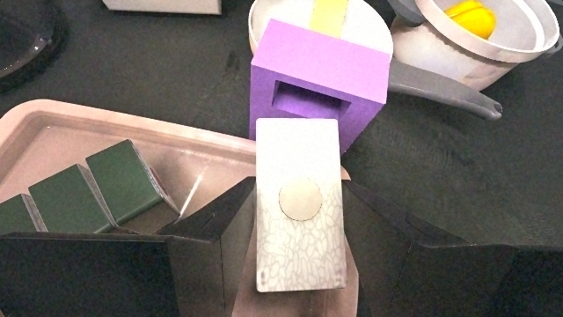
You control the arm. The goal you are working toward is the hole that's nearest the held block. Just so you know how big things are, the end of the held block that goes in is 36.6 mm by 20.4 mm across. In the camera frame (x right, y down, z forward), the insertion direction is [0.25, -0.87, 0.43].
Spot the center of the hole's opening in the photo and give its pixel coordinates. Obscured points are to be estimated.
(308,104)
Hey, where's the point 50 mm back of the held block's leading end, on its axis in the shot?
(297,233)
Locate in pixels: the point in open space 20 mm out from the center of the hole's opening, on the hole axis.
(299,137)
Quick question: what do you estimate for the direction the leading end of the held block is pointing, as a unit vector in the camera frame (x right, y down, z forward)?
[-0.02, -0.98, 0.20]
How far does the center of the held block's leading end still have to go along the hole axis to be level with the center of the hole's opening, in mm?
14.2 mm
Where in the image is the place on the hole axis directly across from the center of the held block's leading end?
(302,127)
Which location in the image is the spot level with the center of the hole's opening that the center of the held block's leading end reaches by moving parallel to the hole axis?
(300,102)
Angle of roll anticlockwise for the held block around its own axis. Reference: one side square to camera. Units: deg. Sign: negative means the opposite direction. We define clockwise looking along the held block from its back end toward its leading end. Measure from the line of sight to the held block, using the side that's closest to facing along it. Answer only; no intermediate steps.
-9
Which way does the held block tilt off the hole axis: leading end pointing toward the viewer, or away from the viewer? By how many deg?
Toward, 14°
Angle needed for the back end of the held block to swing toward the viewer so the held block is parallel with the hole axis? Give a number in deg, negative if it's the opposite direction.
14
